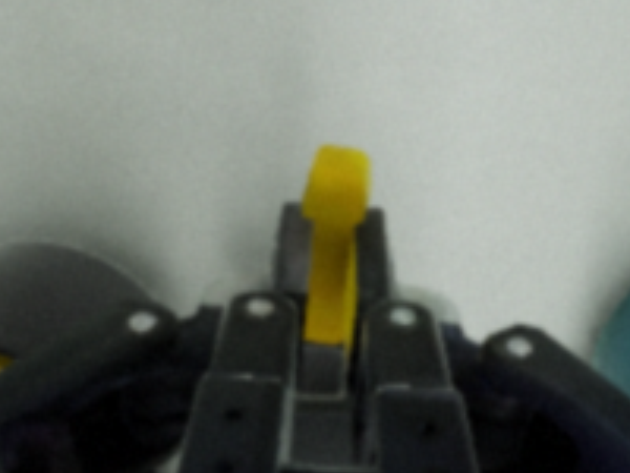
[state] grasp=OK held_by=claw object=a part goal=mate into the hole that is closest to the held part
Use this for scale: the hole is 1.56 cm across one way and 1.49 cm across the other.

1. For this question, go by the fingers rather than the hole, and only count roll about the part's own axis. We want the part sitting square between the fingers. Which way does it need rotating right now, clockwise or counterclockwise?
It needs rotating counterclockwise, by 8°.
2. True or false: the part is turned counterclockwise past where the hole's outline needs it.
False
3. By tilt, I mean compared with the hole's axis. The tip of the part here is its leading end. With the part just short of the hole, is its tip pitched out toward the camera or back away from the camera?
Back away from the camera
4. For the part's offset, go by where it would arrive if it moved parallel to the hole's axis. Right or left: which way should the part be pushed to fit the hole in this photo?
It should be pushed to the left.
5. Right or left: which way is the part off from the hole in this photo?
It's off to the right.
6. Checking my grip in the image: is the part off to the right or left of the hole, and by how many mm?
Right, 1.8 mm
